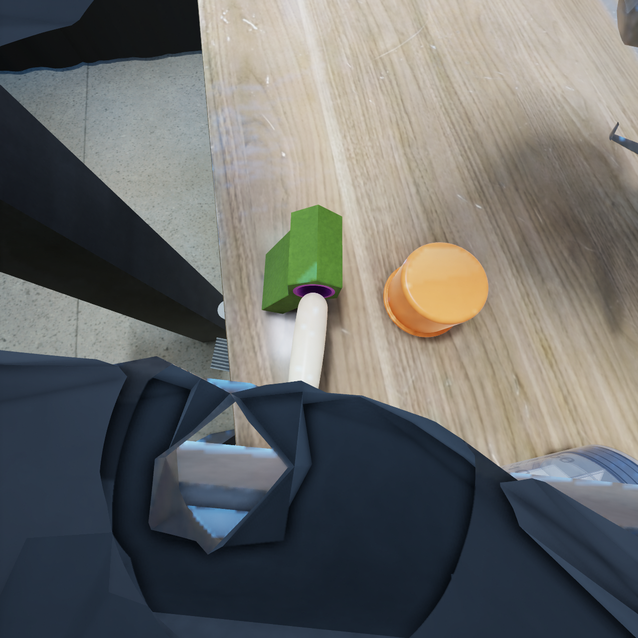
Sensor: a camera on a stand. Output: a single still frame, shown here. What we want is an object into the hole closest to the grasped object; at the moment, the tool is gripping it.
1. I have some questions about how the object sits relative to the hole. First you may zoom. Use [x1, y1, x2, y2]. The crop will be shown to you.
[240, 260, 390, 410]
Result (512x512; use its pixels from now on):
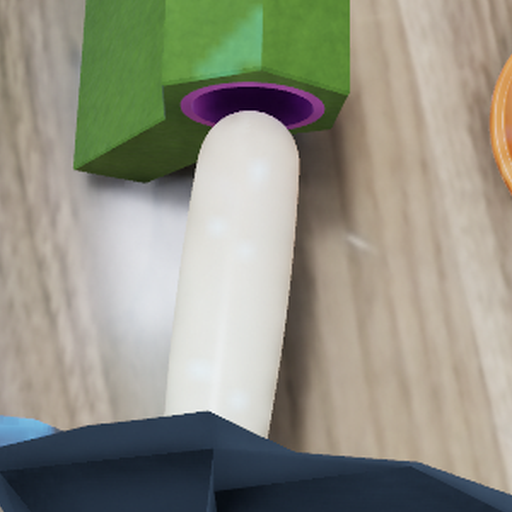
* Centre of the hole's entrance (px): (252, 109)
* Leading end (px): (254, 119)
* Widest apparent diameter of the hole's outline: 122 px
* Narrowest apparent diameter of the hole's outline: 42 px
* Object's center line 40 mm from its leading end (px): (225, 350)
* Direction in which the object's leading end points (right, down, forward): [0.09, -0.88, 0.47]
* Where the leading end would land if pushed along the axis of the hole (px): (254, 108)
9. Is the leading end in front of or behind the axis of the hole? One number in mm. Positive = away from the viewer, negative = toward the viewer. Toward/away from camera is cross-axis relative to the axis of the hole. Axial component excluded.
0
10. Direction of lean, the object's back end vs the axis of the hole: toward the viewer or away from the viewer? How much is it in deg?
Toward, 14 degrees
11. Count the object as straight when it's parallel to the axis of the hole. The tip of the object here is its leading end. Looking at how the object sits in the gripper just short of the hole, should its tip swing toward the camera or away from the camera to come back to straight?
Its tip should swing 14° toward the camera.
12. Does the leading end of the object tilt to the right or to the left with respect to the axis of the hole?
Right
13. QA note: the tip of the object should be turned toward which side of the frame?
Left
